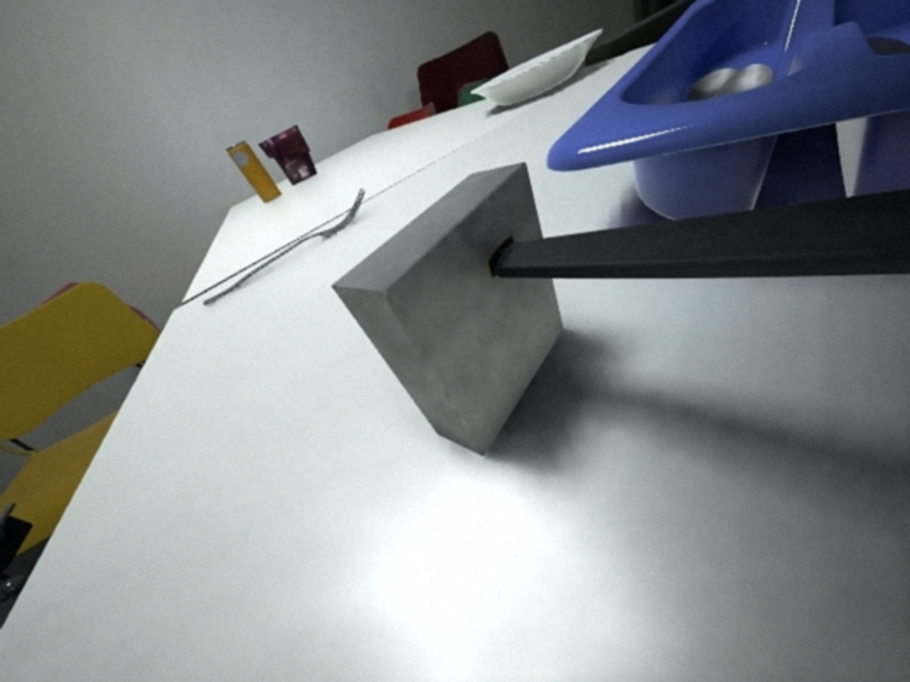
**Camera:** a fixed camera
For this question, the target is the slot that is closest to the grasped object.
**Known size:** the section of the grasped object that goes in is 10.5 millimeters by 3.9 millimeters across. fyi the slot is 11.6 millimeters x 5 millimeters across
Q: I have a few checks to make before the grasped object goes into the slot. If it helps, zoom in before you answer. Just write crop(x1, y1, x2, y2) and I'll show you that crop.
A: crop(360, 160, 630, 430)
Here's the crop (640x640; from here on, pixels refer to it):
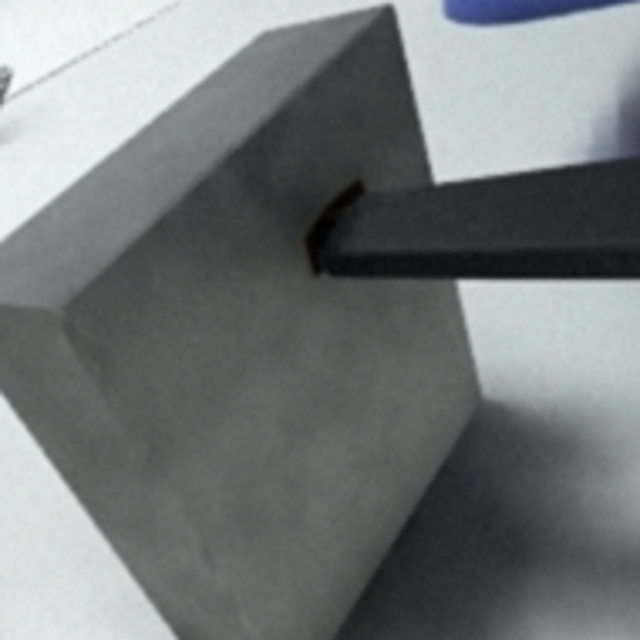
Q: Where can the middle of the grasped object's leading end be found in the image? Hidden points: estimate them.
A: [337, 235]
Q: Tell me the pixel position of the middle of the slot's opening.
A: [337, 225]
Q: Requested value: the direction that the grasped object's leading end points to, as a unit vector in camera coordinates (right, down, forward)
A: [-0.71, -0.11, 0.69]
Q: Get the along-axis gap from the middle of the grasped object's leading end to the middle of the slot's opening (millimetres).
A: 1 mm
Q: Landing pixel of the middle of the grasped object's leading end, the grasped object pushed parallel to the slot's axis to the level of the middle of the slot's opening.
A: [326, 235]
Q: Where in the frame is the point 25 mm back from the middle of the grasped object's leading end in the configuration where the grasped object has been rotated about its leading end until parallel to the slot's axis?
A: [603, 235]
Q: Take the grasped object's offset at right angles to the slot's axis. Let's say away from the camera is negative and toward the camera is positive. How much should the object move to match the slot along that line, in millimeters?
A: -2 mm
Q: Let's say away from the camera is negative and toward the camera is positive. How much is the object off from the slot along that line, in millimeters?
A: +2 mm
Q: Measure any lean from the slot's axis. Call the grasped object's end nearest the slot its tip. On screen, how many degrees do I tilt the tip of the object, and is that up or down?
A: 4°, up
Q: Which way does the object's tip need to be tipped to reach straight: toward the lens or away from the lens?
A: Toward the lens, by 2°.
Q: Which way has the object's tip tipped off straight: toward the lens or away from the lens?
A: Away from the lens, by 2°.
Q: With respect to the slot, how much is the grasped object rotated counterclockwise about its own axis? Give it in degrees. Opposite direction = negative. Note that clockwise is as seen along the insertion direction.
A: 5
